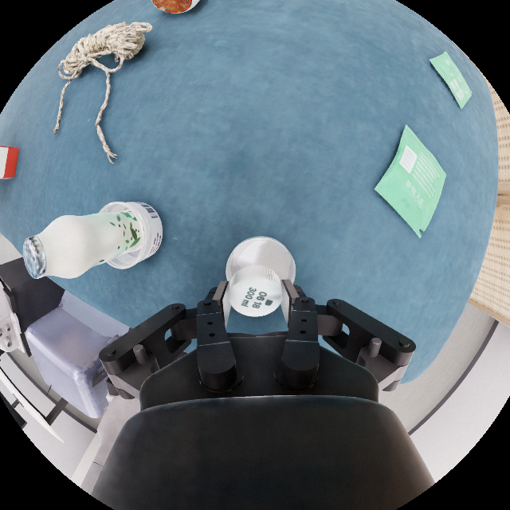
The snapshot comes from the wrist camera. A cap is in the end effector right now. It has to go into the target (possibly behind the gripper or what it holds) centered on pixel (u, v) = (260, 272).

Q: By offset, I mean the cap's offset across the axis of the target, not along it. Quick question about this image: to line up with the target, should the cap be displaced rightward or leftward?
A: It should be displaced rightward.

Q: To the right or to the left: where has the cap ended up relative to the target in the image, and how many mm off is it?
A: To the left, 5.0 mm

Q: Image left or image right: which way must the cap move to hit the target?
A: Image right

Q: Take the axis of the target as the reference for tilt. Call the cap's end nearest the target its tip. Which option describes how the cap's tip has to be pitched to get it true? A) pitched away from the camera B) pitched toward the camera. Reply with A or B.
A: A

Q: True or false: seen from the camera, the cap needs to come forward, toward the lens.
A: True

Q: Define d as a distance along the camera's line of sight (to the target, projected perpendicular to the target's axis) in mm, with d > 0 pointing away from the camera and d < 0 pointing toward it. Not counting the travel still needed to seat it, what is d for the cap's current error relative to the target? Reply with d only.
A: 6.3

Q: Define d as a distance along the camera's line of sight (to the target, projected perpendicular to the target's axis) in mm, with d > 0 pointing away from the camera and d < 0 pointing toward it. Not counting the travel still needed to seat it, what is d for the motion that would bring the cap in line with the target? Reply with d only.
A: -6.3
